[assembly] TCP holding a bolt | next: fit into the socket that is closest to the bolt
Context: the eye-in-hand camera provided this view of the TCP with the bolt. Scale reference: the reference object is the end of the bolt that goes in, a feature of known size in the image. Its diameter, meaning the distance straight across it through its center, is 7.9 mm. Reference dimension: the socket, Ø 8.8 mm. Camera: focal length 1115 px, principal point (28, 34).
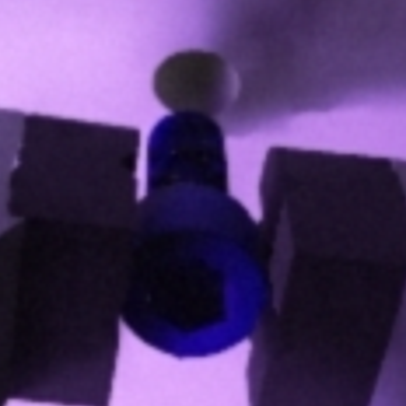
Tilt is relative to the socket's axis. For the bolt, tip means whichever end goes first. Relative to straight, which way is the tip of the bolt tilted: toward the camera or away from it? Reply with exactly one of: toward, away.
away
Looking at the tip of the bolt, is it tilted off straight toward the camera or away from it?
Away
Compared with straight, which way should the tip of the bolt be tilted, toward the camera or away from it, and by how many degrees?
Toward the camera, 14°
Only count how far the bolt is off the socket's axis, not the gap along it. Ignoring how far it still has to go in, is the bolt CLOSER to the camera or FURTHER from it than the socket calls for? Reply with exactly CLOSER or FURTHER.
FURTHER
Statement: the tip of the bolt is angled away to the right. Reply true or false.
false
